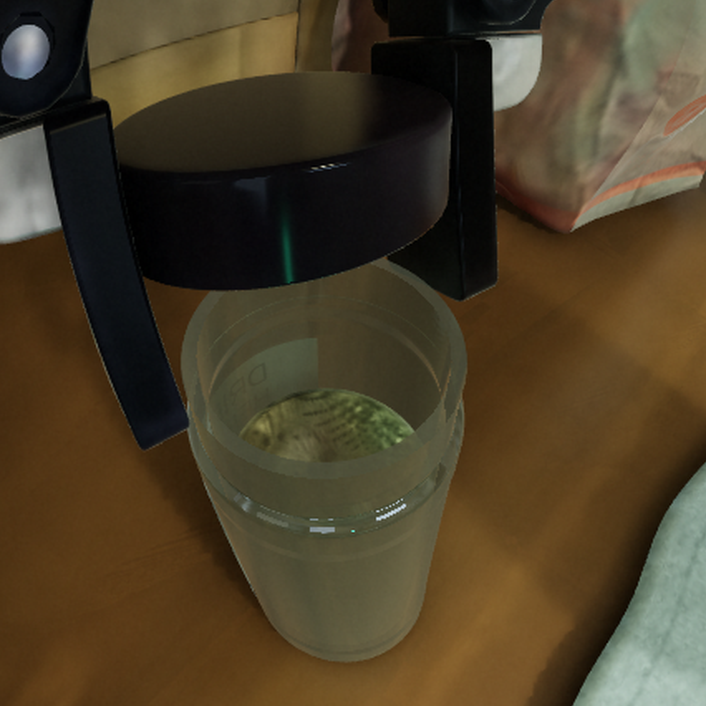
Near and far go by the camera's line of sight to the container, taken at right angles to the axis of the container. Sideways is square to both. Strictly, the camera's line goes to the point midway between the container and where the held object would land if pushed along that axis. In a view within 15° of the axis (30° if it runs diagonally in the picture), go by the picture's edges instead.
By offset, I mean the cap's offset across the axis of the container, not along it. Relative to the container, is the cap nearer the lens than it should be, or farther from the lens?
Farther
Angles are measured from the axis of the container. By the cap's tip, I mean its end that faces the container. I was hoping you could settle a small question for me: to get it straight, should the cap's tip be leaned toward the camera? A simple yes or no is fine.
No
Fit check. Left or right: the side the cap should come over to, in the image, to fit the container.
Right
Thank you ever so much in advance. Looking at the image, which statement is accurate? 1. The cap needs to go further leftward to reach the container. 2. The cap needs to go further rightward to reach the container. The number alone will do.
2
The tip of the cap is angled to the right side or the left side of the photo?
It is angled to the right side.
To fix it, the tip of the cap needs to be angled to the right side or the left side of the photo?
It needs to be angled to the left side.
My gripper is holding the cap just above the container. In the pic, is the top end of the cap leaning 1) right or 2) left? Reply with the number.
2
